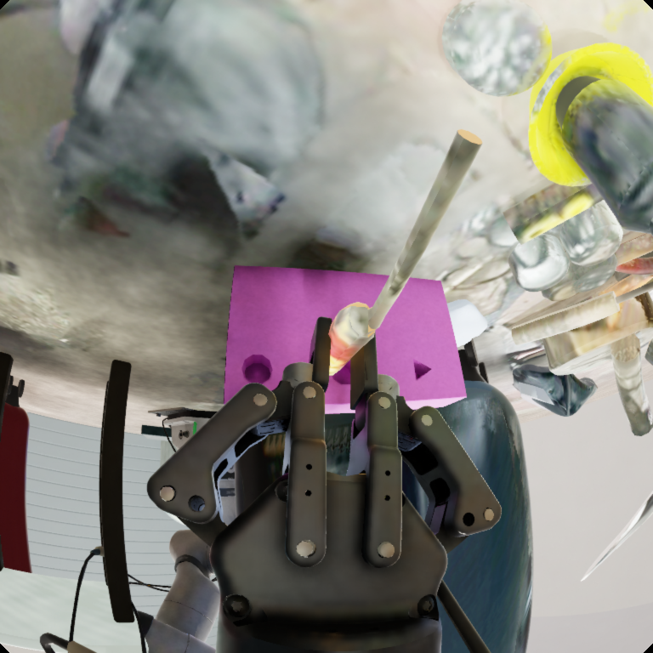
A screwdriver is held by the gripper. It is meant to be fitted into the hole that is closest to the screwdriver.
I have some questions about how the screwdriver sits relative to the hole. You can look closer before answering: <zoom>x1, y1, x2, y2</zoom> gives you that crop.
<zoom>280, 310, 390, 420</zoom>
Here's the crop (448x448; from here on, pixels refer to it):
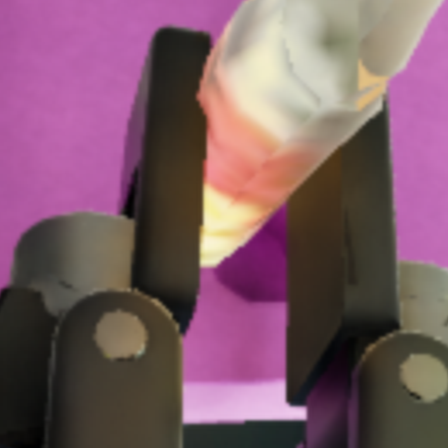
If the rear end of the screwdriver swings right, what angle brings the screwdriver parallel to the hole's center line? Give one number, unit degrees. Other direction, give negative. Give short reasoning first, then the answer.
Leading end at (195, 209)
50 mm back along its center line: (268, 92)
If it were straight, that would be at (281, 68)
The difference has a component of 13.3 px left
At about 8.4 px/mm, that's 13.3 / 8.4 = 1.6 mm
Its rear end leans asin(1.6 / 50) = 2° that way, so its leading end points right
Final answer: 2
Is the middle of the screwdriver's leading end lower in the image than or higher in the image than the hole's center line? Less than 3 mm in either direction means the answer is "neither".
neither
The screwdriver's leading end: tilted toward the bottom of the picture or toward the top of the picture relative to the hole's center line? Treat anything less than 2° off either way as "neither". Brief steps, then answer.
Leading end at (195, 209)
50 mm back along its center line: (268, 92)
If it were straight, that would be at (281, 68)
The difference has a component of 25.3 px toward the bottom of the picture
At about 7.92 px/mm, that's 25.3 / 7.92 = 3.2 mm
Its rear end leans asin(3.2 / 50) = 4° that way, so its leading end points toward the top of the picture
Final answer: up
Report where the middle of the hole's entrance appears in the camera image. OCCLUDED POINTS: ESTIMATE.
(261, 244)
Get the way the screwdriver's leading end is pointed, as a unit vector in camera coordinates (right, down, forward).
[-0.16, 0.37, 0.91]
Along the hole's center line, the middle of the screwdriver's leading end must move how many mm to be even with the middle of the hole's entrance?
13.4 mm
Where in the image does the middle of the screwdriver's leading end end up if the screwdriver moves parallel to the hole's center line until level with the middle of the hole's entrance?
(178, 236)
